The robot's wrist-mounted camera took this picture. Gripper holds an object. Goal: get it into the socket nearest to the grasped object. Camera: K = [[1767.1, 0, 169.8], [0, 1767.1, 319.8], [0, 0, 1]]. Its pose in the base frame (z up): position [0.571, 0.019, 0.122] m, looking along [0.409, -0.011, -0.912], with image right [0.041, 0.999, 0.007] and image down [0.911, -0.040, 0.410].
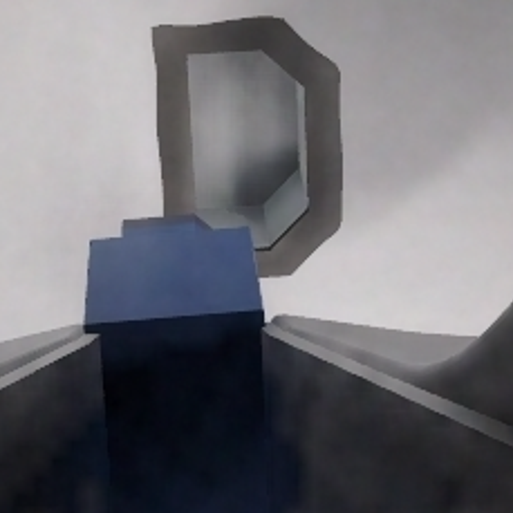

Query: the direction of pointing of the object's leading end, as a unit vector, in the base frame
[0.03, -0.01, -1.00]

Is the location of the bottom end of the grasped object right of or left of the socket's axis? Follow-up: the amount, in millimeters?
Left, 7 mm

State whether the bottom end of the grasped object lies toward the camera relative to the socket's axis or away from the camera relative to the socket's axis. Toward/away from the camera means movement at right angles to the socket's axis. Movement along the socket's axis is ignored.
Away

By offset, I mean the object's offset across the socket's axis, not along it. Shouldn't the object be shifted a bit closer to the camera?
Yes

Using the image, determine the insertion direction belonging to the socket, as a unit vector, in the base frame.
[0.00, 0.00, -1.00]

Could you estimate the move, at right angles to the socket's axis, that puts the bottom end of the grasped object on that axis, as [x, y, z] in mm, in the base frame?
[-7.6, 6.5, 0.0]

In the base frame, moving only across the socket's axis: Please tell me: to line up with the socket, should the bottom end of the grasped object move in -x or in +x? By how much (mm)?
-x, 8 mm

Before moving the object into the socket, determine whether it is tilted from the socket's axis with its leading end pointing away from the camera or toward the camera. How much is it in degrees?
Away, 1.9°

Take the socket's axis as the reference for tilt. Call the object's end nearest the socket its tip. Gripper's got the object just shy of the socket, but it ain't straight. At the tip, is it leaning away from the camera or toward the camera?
Away
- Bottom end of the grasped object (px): [181, 313]
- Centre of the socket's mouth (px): [249, 153]
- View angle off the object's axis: 22.0°
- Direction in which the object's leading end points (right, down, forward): [-0.01, -0.38, 0.93]
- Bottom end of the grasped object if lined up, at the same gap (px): [259, 221]
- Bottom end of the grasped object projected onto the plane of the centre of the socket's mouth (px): [178, 237]
